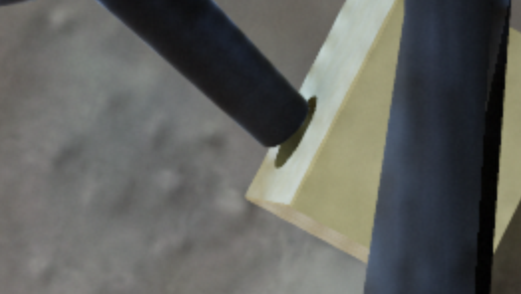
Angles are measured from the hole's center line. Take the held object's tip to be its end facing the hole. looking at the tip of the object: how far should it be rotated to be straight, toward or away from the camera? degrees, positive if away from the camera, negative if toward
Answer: -11°
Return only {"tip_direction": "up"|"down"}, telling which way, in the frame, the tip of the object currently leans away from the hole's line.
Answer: {"tip_direction": "down"}
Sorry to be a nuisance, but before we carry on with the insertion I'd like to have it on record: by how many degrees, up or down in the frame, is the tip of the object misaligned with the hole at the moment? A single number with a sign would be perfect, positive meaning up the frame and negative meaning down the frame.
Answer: -14°
